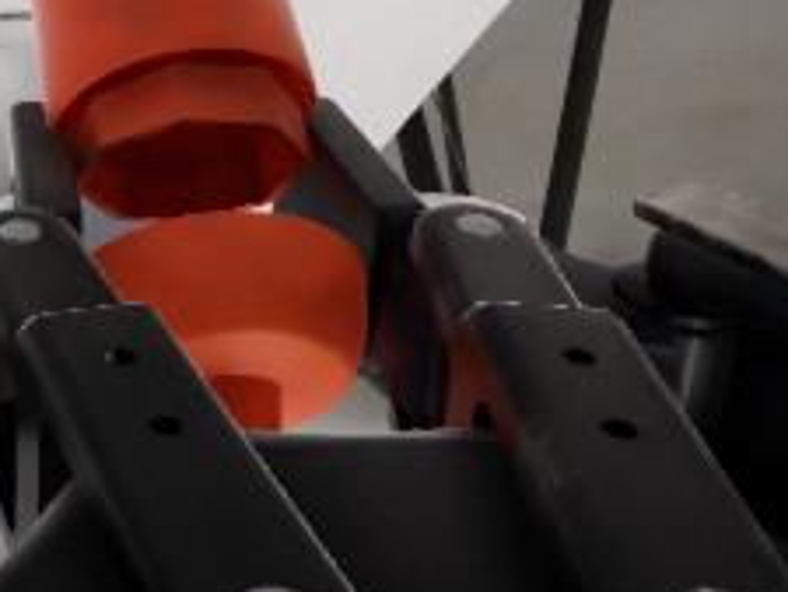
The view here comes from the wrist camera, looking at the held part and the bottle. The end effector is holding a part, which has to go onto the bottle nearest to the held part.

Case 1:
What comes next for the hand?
Tilt the part's tail end 7° away from the camera, pivoting on its leading end. Then guide it straight on.
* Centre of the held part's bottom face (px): (208, 291)
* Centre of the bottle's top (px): (190, 176)
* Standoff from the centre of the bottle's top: 15.6 mm
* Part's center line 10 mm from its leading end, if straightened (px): (220, 373)
